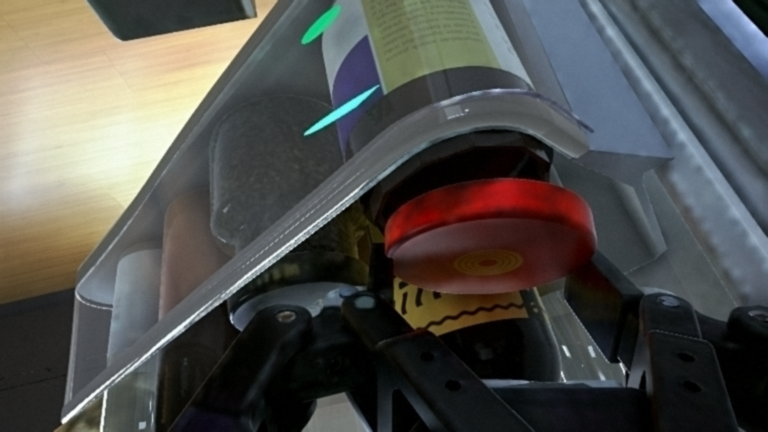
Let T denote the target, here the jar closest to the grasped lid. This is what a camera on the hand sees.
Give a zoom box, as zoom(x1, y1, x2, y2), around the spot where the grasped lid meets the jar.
zoom(250, 80, 560, 390)
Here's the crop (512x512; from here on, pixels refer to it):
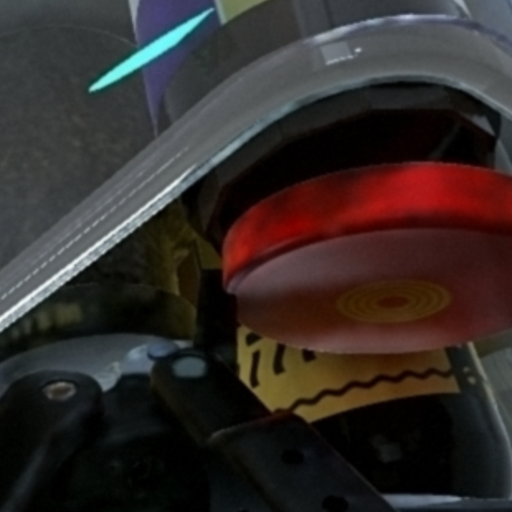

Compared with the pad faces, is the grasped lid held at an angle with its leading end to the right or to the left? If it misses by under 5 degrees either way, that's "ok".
ok

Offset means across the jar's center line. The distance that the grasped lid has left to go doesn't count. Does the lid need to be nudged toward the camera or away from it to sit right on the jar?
Toward it

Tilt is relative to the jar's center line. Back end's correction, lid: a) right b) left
a

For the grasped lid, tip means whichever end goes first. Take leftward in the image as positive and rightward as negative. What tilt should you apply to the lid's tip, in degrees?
12°

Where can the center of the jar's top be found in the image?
(352, 207)

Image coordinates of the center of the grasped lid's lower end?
(387, 249)

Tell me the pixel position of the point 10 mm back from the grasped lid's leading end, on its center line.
(392, 297)

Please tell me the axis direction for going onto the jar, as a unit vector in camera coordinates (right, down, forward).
[-0.21, -0.84, 0.50]

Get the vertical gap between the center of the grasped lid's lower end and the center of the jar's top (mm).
8 mm

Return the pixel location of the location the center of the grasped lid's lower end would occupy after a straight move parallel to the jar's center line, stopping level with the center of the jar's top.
(375, 216)
